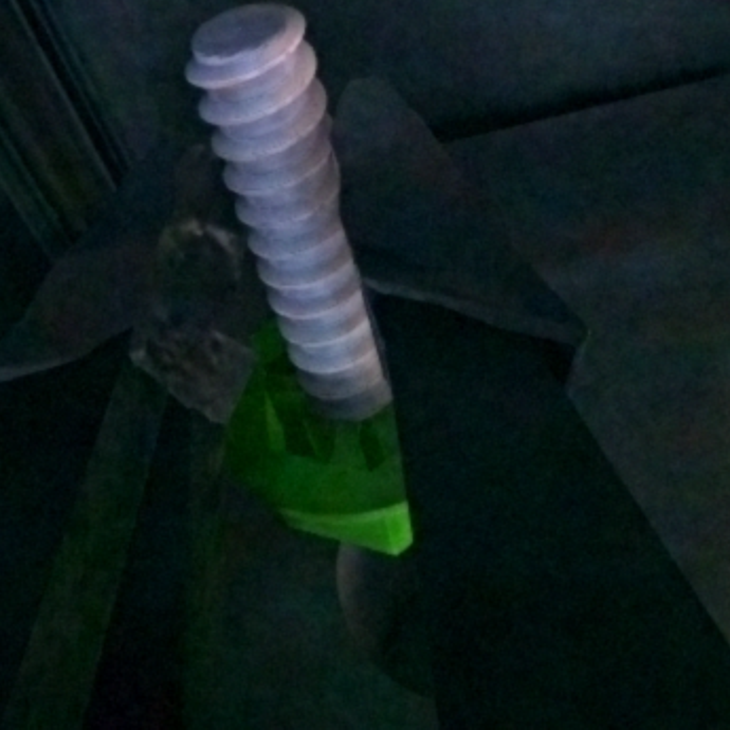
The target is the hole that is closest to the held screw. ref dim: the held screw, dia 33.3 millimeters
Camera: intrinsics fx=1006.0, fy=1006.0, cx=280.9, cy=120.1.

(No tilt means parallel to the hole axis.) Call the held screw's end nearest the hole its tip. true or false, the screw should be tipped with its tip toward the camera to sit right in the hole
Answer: false

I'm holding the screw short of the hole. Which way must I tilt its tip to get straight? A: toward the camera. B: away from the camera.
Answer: B

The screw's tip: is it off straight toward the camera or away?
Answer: Toward, by 7°.

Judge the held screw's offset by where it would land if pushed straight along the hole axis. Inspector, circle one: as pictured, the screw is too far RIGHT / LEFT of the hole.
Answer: Left

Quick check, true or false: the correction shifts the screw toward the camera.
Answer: True

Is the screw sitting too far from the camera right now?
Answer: Yes

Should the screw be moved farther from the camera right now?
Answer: No
